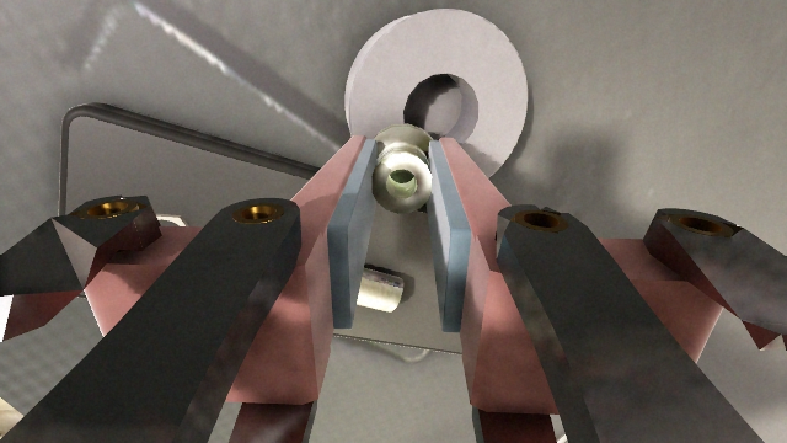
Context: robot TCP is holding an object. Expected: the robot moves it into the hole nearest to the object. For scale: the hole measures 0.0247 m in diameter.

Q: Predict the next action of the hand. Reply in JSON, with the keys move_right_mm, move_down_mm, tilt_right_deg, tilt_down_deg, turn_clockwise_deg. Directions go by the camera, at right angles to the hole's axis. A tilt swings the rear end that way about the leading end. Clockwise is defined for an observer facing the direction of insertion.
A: {"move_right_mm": 13.2, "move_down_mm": -13.8, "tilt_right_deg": 11, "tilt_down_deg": 5, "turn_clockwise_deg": 0}
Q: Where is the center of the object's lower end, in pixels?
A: (402, 161)
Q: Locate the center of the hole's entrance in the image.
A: (441, 115)
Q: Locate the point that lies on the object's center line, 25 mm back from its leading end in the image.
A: (402, 181)
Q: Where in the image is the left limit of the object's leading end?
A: (365, 161)
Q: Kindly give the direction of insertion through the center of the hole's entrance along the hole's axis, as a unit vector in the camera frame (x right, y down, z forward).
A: [-0.17, -0.44, 0.88]
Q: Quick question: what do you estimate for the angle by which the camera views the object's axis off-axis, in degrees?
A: 12°
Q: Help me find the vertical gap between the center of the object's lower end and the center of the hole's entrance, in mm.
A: 2.8 mm
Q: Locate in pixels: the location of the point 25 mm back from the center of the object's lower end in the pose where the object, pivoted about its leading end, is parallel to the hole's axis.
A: (420, 189)
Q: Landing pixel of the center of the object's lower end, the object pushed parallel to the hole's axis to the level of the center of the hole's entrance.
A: (400, 158)
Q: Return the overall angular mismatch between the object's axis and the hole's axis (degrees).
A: 12°
